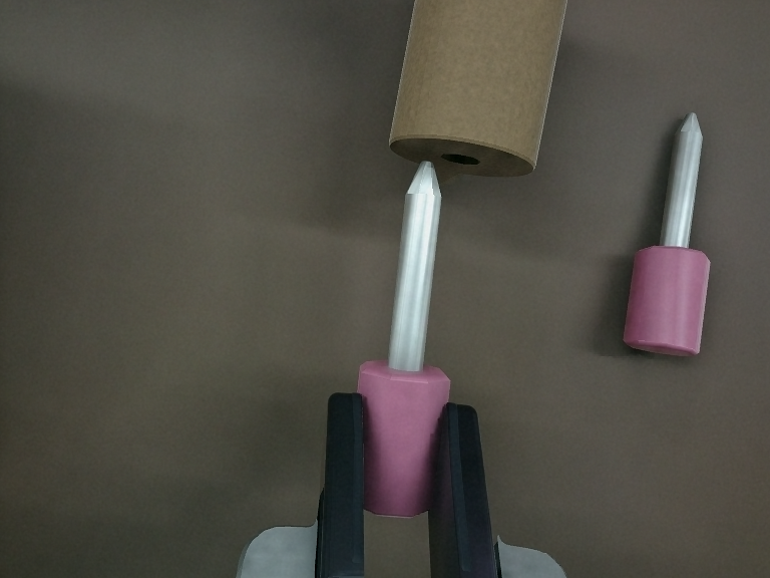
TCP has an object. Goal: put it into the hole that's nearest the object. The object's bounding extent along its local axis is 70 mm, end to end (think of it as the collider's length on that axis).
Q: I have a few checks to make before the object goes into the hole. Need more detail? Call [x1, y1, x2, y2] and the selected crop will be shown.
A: [310, 110, 530, 330]
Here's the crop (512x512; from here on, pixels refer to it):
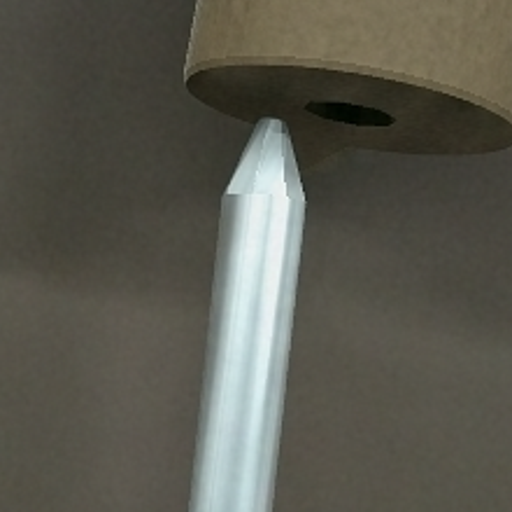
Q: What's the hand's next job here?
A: Swing the object's tail end 4° left, pivoting on its leading end. Shift the object 6.6 mm right and 2.9 mm away from the camera. Then guide it straight in.
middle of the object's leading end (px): x=272, y=119
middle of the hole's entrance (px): x=349, y=114
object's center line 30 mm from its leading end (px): x=235, y=461
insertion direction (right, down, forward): [0.18, -0.98, -0.03]
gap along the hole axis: 2.2 mm
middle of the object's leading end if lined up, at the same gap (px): x=345, y=138
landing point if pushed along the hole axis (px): x=276, y=94
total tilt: 4°
